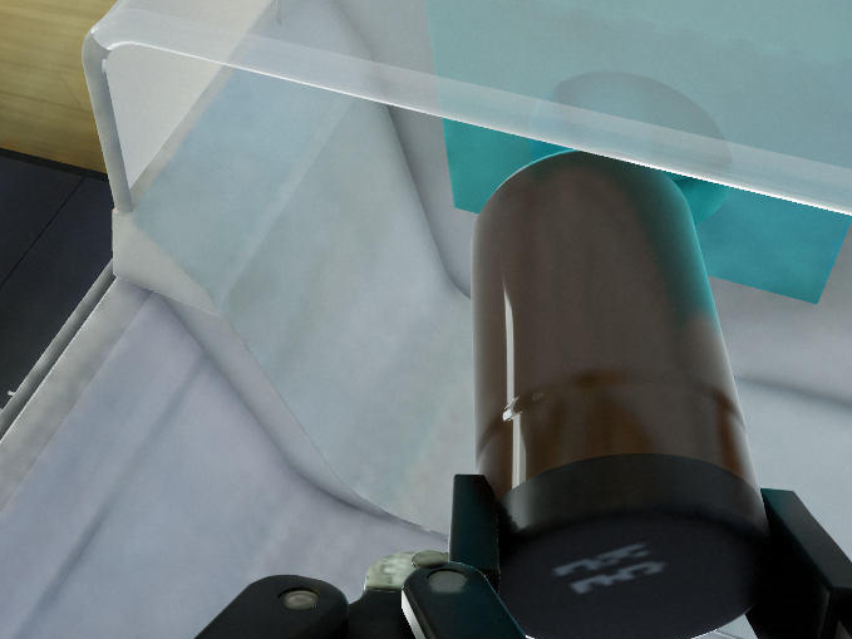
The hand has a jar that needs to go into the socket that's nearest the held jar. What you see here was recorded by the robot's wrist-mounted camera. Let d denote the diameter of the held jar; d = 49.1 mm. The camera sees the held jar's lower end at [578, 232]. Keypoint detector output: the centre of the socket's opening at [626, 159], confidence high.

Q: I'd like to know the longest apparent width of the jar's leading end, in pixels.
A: 208 px

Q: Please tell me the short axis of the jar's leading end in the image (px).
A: 160 px

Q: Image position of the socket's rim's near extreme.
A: [663, 83]

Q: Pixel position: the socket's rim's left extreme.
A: [530, 116]

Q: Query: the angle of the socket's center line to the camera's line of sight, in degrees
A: 47 degrees

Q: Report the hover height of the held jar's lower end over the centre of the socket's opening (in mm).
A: 25 mm

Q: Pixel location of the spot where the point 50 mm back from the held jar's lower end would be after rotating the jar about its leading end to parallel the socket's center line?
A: [492, 412]

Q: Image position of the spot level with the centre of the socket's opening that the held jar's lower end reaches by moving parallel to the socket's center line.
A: [615, 154]

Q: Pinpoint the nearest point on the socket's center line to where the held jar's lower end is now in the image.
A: [589, 237]

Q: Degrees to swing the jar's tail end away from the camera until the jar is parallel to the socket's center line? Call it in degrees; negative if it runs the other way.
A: 18

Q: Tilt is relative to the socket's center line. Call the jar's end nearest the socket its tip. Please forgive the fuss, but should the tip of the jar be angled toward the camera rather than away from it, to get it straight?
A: Yes

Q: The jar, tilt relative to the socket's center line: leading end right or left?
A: left

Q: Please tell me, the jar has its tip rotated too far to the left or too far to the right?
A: Too far to the left.
